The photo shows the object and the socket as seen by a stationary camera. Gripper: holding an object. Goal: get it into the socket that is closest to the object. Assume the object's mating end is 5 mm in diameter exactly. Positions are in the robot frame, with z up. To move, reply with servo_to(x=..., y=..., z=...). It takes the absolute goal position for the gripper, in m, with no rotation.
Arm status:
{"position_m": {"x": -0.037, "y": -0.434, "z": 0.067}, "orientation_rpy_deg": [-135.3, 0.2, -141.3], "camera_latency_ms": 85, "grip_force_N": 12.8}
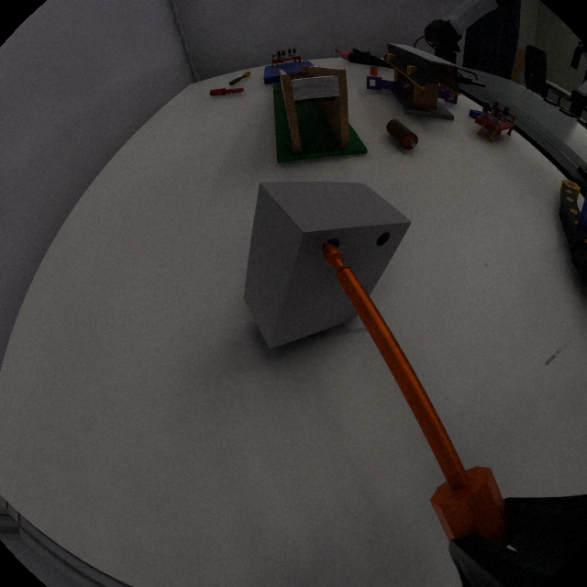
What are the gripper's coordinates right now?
{"x": -0.037, "y": -0.434, "z": 0.067}
